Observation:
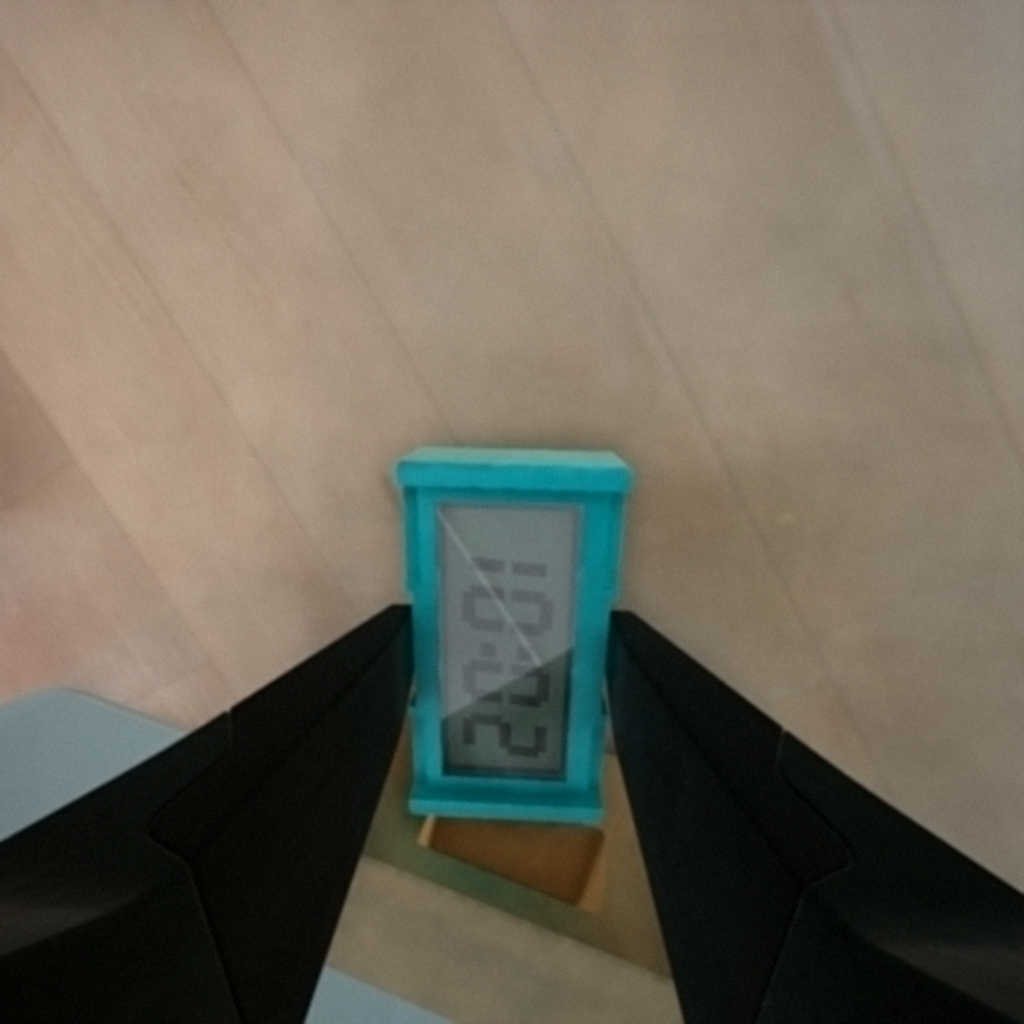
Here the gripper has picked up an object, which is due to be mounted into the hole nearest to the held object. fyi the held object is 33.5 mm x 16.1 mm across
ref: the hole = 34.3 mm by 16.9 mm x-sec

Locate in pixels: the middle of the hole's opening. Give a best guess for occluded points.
(516, 837)
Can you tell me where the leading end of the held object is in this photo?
(507, 782)
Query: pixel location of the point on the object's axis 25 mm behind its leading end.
(510, 666)
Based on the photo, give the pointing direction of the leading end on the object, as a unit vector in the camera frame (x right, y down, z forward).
[-0.02, 0.96, 0.27]
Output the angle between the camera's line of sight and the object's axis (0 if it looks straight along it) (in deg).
45°
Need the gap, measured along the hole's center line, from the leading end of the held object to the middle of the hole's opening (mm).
9.2 mm
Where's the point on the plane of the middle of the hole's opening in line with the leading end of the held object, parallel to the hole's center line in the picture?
(496, 819)
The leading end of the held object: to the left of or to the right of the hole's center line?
Left
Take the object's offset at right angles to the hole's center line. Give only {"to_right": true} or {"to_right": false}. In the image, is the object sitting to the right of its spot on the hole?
{"to_right": false}
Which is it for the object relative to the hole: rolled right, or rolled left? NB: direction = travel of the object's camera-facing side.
Right
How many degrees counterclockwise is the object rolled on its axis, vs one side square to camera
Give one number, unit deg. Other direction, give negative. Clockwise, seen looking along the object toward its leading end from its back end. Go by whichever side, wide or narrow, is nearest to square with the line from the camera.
-2
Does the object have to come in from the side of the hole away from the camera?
Yes
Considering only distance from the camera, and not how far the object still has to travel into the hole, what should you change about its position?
Move it closer to the camera
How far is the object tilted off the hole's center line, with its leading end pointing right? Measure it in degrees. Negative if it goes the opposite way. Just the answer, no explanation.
13
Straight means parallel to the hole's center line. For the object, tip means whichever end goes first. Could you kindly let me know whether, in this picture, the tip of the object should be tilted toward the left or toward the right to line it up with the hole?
The tip should be tilted toward the left.
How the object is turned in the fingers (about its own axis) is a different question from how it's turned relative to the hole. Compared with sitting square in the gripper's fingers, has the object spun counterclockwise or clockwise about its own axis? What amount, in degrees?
Clockwise, 1°
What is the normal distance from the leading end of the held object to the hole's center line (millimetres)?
5.0 mm
